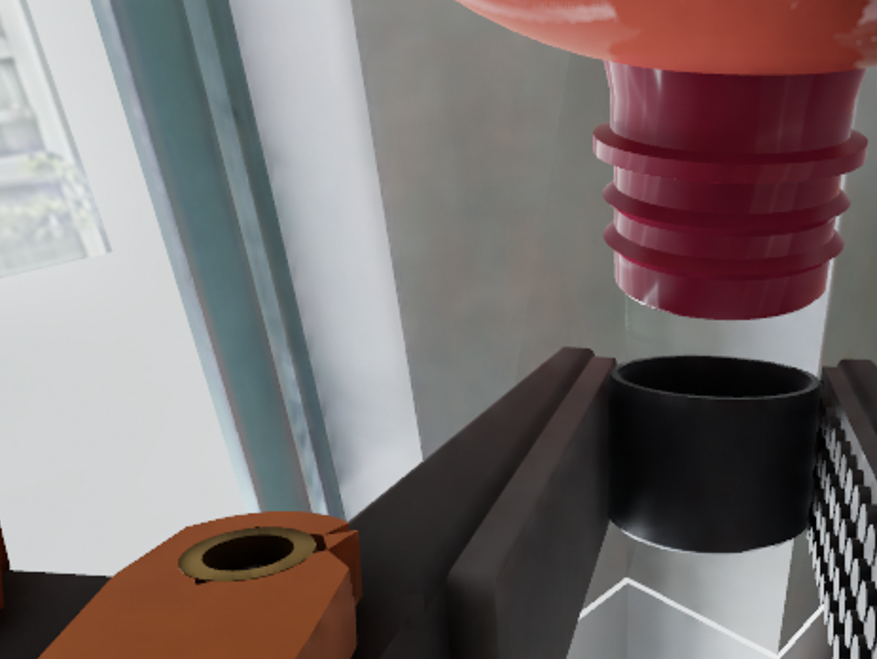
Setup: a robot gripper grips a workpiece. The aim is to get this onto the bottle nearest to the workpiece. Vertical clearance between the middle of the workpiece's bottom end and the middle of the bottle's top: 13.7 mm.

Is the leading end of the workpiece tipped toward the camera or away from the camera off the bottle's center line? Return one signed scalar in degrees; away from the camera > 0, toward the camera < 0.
+13

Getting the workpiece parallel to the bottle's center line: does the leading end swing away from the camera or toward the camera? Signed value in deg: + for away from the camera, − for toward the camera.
-13

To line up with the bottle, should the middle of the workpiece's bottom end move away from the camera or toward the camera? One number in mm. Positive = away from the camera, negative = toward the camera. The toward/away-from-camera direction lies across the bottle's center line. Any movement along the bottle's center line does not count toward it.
-7

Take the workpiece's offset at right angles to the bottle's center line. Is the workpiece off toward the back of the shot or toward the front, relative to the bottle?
Toward the back
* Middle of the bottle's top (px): (720, 283)
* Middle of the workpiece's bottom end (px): (714, 374)
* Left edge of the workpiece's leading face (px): (607, 369)
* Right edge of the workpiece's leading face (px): (823, 380)
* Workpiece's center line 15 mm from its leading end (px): (707, 491)
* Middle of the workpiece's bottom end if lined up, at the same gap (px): (712, 400)
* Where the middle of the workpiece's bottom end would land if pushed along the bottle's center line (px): (721, 262)
